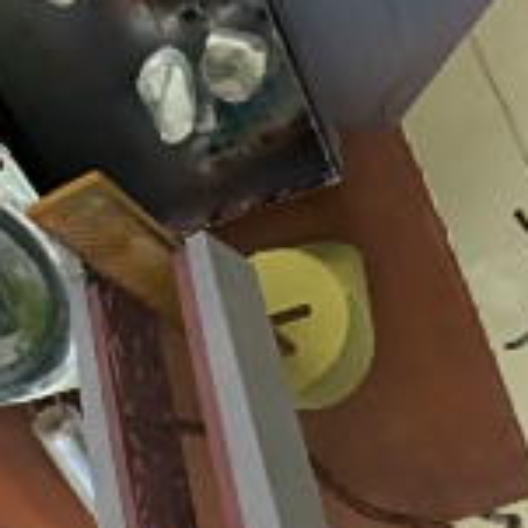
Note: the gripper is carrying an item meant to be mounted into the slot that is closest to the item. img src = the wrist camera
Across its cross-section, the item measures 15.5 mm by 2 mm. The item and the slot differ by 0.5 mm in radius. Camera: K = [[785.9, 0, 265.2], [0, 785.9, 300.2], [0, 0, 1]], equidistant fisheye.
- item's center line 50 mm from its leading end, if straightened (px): (168, 307)
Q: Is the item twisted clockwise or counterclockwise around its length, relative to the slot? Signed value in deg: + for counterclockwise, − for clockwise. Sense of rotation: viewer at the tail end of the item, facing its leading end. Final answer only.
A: 1
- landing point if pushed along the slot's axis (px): (272, 364)
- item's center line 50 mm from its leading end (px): (141, 262)
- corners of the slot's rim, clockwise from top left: (240, 324), (308, 302), (311, 315), (243, 336)
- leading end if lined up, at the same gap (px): (270, 316)
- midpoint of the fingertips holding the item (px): (164, 280)
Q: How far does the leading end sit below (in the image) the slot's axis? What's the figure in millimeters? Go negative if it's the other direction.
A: 10.1
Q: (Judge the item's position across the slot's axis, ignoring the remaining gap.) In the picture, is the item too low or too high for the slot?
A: It's too low in the picture.
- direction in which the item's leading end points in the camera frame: [0.42, 0.39, 0.82]
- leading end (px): (267, 361)
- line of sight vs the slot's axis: 22°
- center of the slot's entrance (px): (275, 320)
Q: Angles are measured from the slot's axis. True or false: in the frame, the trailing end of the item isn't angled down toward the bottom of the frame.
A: True
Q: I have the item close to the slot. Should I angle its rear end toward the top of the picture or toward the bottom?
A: Bottom
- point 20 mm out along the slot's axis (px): (245, 298)
